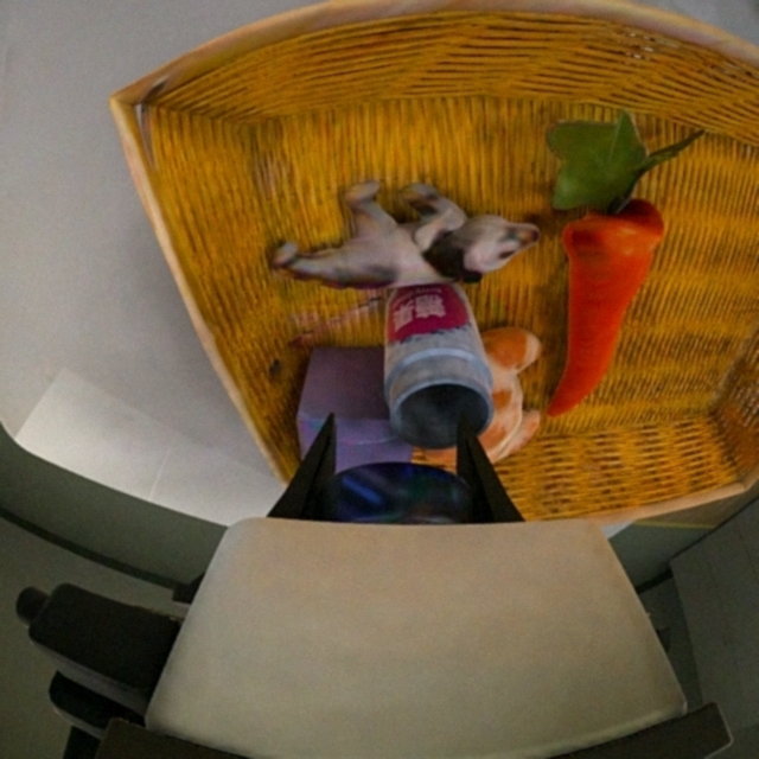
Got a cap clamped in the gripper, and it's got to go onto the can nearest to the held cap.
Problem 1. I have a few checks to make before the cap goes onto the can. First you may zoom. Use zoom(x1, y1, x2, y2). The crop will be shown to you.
zoom(190, 260, 560, 630)
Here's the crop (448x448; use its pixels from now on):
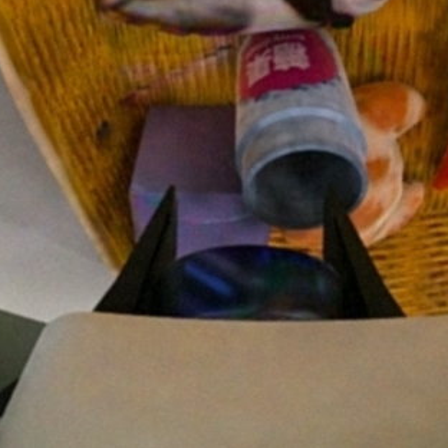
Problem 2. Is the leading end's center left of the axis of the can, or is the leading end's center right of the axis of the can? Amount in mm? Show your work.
Leading end at (249, 289), can at (305, 191)
Gap along the axis ≈ 33.0 mm
Pushed straight on, it lands at (249, 198)
Its miss has a component of 57.2 px left
Scale that way ≈ 3.19 px/mm
Offset = 57.2 / 3.19 = 17.9 mm
=> 17.9 mm left
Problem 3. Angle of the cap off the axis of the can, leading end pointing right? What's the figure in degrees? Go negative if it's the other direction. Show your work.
Leading end at (249, 289)
10 mm back along its center line: (249, 323)
If it were straight, that would be at (249, 322)
The difference has a component of 1.0 px left
At about 3.84 px/mm, that's 1.0 / 3.84 = 0.3 mm
Its tail end leans asin(0.3 / 10) = 2° that way, so its leading end points right
=> +2
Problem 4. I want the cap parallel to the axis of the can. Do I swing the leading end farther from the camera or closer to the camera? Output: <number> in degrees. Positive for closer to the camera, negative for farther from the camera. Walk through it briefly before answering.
If it were straight, the cap would be seen about 60° from end-on
It's seen about 64° from end-on
Its tail end leans 64 - 60 = 4° farther from the camera, so its leading end points closer to the camera
=> -4
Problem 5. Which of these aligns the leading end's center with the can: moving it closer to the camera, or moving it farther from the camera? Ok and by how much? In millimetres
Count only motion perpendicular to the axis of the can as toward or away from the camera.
1.5 mm closer
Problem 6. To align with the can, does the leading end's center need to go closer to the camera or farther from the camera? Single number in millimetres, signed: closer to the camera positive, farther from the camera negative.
+1.5
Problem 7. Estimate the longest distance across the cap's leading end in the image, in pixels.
182
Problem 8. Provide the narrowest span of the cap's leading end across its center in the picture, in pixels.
79
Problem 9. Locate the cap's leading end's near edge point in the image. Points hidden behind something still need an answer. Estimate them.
(240, 243)
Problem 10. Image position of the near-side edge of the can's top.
(305, 144)
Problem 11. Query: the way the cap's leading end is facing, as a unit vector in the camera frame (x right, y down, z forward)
[0.04, -0.73, 0.68]
